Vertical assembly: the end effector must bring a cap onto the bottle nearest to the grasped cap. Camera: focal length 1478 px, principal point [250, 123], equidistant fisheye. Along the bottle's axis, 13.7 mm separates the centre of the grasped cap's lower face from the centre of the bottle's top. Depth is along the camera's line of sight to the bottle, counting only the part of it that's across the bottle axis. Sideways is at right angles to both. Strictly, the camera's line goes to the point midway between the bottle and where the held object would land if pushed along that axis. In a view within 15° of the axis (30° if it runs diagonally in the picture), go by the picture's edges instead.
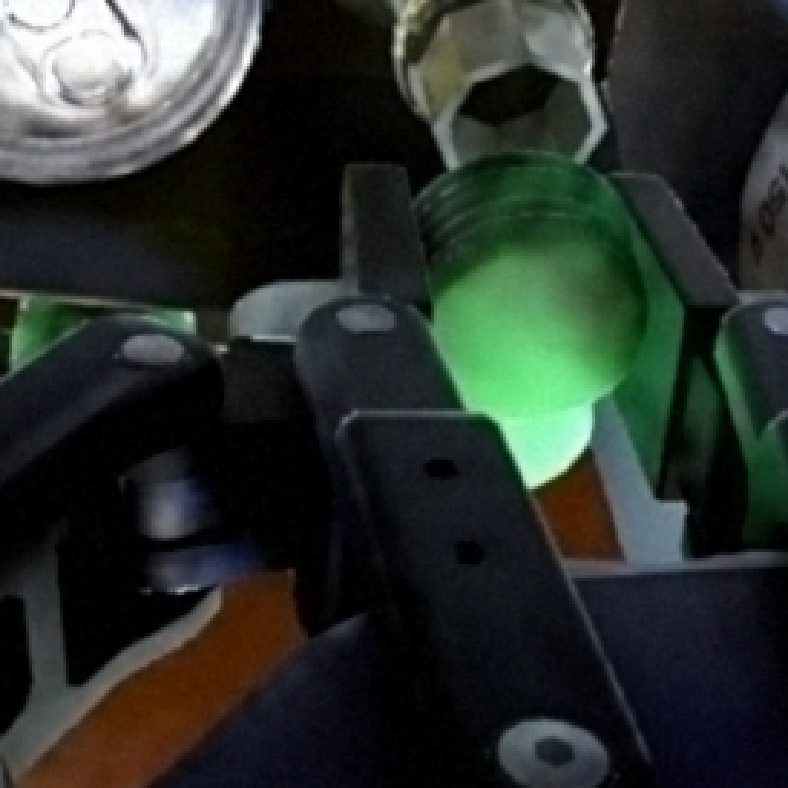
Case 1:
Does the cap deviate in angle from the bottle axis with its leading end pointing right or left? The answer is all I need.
right
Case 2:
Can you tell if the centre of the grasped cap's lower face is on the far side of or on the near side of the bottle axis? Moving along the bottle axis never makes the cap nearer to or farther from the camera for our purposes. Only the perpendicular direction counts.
far side
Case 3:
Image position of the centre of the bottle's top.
[520, 129]
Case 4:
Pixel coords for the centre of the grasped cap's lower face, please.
[511, 237]
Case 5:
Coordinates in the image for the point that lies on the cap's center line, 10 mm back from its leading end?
[522, 296]
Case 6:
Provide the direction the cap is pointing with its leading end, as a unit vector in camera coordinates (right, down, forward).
[0.02, -0.55, 0.84]
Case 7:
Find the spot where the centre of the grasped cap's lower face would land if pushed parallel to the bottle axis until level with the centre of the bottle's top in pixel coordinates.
[490, 167]
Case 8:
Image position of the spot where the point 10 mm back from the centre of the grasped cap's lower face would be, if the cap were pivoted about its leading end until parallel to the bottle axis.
[527, 295]
